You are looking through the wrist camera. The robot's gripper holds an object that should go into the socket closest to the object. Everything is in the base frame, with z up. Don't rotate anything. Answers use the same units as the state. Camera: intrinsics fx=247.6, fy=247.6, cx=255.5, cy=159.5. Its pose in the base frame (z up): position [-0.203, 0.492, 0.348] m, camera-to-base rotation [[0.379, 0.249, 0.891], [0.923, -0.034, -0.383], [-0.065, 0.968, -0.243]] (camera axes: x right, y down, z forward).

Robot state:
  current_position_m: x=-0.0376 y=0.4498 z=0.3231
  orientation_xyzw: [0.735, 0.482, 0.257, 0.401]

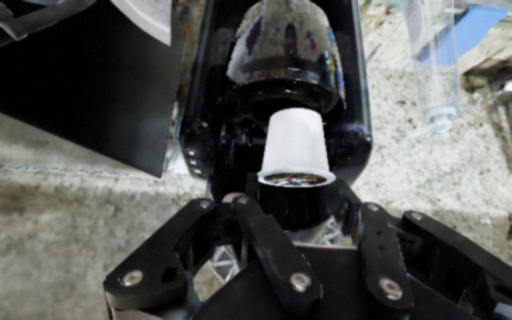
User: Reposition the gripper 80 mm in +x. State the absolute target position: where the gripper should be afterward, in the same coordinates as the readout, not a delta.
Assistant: x=0.0424 y=0.4498 z=0.3231

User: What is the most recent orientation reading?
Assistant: [0.735, 0.482, 0.257, 0.401]
